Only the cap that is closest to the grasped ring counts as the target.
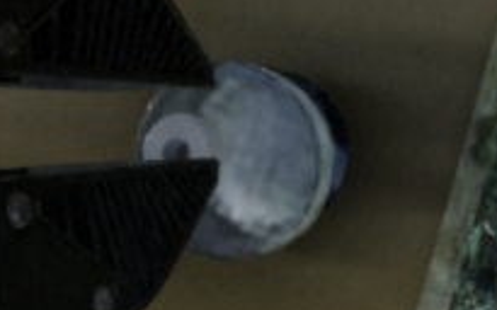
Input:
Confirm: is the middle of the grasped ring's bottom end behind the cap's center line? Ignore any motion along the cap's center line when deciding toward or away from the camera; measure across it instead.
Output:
No

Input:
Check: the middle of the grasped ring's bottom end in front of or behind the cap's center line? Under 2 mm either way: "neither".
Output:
In front

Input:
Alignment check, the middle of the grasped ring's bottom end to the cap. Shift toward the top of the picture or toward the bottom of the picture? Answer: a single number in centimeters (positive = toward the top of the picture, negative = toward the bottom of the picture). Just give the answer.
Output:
-0.11
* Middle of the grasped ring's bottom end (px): (189, 155)
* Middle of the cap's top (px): (224, 161)
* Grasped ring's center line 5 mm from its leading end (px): (176, 153)
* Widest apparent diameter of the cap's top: 200 px
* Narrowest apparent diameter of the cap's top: 186 px
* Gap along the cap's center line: 3.15 cm
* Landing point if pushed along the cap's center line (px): (255, 157)
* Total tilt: 5°
